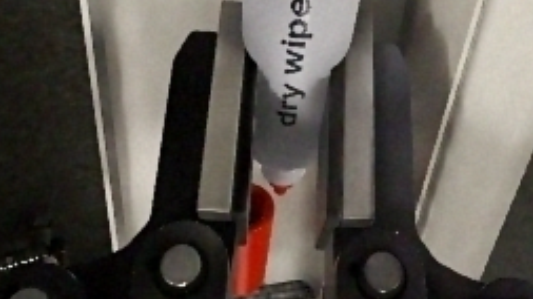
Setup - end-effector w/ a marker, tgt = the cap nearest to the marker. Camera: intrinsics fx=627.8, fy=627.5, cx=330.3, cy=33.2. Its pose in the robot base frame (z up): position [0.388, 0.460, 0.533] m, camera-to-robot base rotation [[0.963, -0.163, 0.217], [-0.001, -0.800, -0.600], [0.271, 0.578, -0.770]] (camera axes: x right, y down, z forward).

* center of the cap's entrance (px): (242, 205)
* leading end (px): (279, 193)
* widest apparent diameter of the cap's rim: 48 px
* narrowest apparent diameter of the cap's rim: 38 px
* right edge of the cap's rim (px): (266, 206)
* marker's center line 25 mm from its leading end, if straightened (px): (285, 115)
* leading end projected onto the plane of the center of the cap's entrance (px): (278, 213)
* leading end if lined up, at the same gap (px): (242, 186)
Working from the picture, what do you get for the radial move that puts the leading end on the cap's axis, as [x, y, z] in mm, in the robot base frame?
[-8.1, 0.8, -4.0]
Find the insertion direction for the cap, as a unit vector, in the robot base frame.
[-0.10, -0.99, 0.01]
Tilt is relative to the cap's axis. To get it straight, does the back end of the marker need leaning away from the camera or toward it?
Away from the camera
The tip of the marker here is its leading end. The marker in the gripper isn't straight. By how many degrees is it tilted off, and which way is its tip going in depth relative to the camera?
12°, tip away from the camera
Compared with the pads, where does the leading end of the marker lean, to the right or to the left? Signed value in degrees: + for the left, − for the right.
0
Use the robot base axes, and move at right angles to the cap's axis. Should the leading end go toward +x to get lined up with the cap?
no
